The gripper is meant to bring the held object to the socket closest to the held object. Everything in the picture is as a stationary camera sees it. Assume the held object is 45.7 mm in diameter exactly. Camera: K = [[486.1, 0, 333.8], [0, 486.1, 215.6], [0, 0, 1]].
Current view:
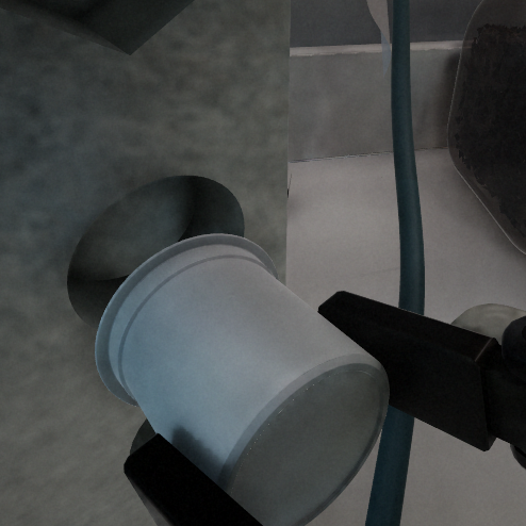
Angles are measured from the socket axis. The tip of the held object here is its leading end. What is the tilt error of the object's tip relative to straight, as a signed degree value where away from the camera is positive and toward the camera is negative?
+10.0°
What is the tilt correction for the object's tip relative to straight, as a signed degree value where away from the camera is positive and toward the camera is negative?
-10.0°
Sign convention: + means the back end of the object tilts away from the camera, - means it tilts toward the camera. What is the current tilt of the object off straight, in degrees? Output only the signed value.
-10.0
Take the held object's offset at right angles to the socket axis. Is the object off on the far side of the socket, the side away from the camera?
Yes
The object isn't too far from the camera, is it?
Yes, it is.
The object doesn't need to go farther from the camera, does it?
No, it doesn't.
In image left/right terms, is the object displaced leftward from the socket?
Yes
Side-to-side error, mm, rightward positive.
-4.3 mm
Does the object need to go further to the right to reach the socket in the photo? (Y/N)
Y
